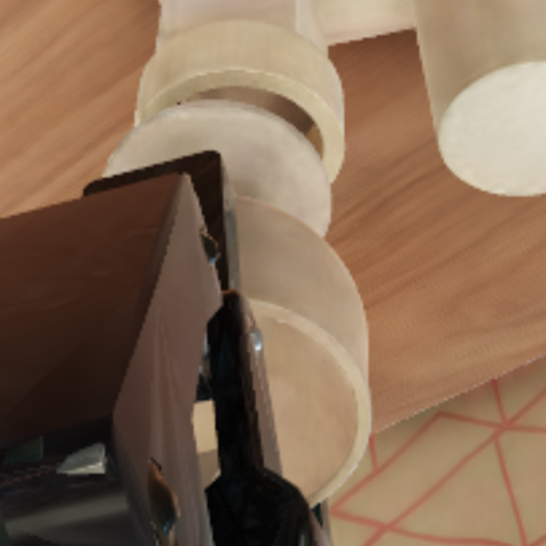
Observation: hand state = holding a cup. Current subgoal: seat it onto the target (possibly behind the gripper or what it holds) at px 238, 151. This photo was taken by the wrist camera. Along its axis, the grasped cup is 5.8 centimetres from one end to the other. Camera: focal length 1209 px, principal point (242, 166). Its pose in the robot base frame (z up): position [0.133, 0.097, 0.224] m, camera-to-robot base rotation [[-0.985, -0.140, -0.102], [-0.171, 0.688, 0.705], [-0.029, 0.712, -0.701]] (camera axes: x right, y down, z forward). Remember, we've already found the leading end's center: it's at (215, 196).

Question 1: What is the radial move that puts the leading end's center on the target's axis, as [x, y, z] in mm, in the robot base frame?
[-3.9, 1.3, 0.0]

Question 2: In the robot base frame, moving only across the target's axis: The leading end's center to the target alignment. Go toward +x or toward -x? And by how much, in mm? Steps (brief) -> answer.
Move to the right ≈ 3.8 mm, along [-0.99, -0.13, 0.00]
Move away from the viewer ≈ 1.8 mm, along [-0.13, 0.99, 0.00]
x: 3.8 × -0.99 + 1.8 × -0.13 = -4.0 mm
So: 4.0 mm -x

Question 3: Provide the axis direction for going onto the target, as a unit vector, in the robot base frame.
[0.00, 0.00, -1.00]

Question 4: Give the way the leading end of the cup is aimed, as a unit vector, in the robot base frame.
[-0.01, 0.22, -0.97]

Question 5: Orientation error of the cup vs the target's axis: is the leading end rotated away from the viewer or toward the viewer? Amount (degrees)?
13° away

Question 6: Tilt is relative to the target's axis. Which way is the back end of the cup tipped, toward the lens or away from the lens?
Toward the lens
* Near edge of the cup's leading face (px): (219, 96)
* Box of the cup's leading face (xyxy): [102, 97, 329, 286]
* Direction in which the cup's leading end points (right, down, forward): [0.00, -0.54, 0.84]

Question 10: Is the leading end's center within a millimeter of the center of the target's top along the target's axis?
No
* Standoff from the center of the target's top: 13.8 mm
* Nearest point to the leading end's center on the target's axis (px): (235, 204)
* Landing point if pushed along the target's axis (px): (218, 143)
